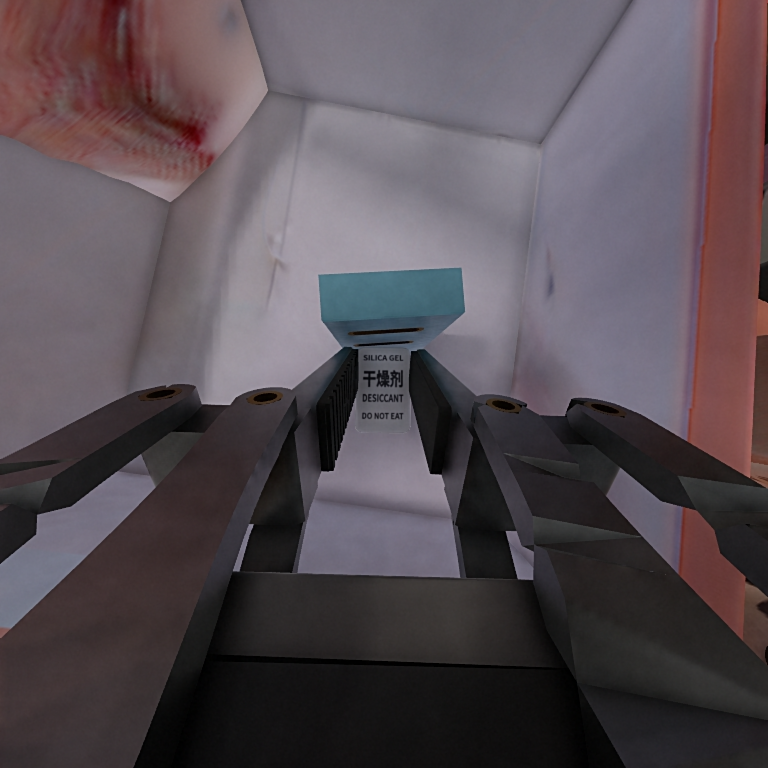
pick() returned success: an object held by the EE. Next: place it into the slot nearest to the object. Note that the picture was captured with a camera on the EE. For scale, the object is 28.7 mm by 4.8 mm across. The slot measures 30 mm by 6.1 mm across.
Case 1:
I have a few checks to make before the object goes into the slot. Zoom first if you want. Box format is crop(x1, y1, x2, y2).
crop(300, 270, 470, 440)
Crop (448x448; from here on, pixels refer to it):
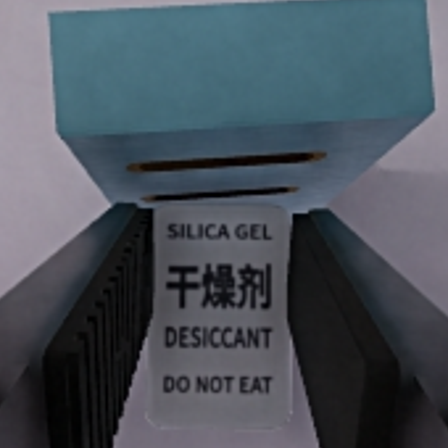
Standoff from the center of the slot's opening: 2.9 mm
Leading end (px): [220, 203]
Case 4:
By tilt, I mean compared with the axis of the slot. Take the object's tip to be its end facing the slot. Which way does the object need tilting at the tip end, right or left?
Left
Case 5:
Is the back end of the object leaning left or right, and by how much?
Left, 5°
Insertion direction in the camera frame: [-0.07, -1.00, 0.02]
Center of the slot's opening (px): [220, 194]
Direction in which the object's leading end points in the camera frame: [0.01, -0.99, 0.14]
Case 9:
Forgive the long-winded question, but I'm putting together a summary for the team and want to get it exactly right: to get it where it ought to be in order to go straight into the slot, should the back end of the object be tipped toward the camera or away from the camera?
Away
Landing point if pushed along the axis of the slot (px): [219, 188]
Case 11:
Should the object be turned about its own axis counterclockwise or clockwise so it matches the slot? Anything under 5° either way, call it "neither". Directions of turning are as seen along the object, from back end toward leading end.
neither
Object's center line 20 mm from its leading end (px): [219, 300]
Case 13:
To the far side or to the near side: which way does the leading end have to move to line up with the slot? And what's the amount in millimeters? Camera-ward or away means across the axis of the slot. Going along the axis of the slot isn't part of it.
Can't tell exactly from this view: probably between 4.0 mm to the far side and 16.0 mm to the far side. A closer look or another angle would help.
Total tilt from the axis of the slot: 8°
